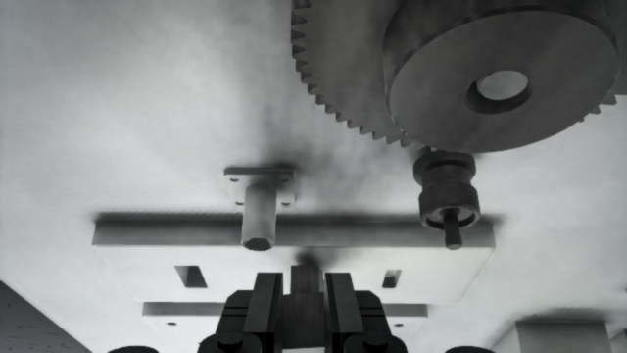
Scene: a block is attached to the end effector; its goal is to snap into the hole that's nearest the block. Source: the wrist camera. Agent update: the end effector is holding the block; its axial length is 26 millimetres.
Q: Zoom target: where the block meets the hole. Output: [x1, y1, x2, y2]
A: [220, 193, 380, 353]
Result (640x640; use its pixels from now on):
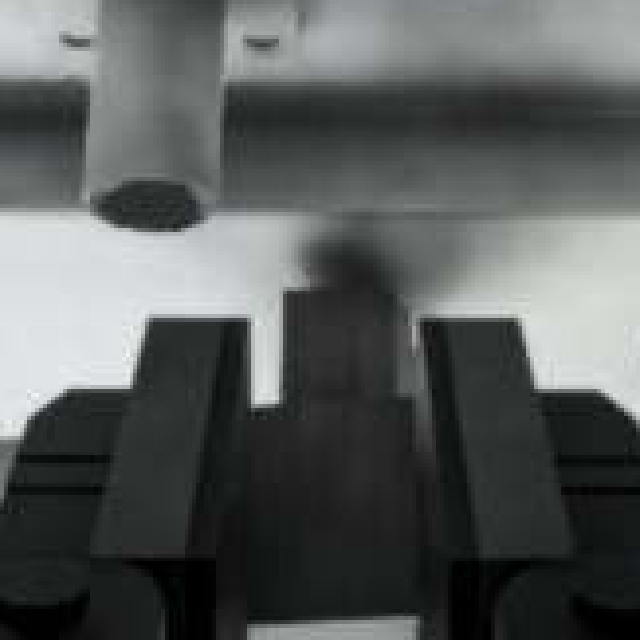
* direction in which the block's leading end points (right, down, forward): [0.00, -0.81, 0.59]
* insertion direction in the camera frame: [0.00, -0.86, 0.52]
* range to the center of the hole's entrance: 18.8 cm
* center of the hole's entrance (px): (350, 339)
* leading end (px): (356, 335)
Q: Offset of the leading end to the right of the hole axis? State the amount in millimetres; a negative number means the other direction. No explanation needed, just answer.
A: +0.5
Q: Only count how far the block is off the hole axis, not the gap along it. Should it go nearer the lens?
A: No
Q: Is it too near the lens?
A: Yes
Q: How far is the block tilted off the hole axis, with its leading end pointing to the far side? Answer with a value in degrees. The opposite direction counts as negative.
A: +5
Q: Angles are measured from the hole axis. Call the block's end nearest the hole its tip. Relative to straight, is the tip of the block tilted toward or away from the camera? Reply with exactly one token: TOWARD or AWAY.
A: AWAY
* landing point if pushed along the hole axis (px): (356, 297)
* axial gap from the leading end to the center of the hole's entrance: 3.1 mm
